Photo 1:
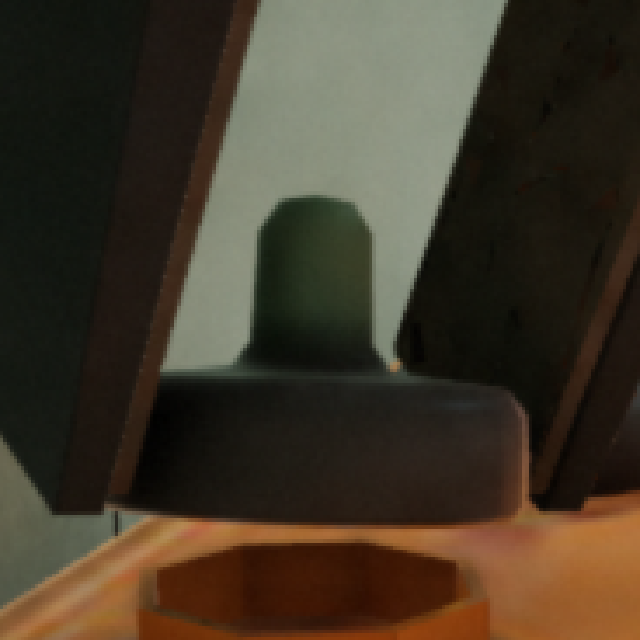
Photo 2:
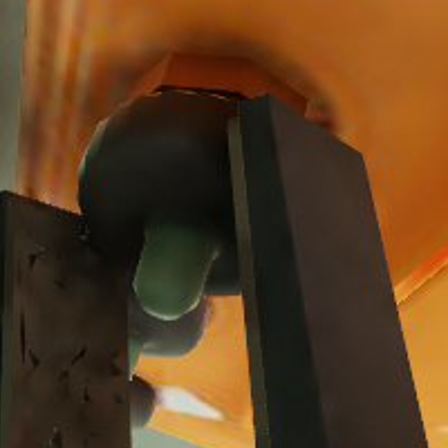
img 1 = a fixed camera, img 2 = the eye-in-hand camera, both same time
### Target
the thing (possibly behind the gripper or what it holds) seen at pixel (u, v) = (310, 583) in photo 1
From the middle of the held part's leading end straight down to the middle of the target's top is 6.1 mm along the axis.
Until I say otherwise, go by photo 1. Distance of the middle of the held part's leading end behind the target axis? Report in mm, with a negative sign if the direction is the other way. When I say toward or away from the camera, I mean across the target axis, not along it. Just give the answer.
0
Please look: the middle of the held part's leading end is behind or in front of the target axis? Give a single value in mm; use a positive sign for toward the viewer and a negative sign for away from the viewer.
0
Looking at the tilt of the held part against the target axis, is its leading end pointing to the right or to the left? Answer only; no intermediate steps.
Left
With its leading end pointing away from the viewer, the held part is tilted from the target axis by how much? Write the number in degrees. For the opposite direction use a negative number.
-10
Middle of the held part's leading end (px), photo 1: (305, 511)
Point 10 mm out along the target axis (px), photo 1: (308, 463)
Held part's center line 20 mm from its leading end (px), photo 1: (314, 259)
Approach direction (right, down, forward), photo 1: [0.01, 0.92, 0.39]
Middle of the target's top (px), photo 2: (212, 147)
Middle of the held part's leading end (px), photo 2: (201, 177)
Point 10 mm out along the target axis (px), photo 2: (196, 199)
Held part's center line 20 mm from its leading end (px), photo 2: (169, 279)
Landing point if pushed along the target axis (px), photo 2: (210, 146)
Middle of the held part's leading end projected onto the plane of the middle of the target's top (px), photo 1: (306, 582)
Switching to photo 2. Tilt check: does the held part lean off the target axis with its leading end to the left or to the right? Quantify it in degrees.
0°
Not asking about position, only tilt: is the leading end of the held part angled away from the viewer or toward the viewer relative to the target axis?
Away
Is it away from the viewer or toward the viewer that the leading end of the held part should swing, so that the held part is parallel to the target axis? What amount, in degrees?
Toward, 11°
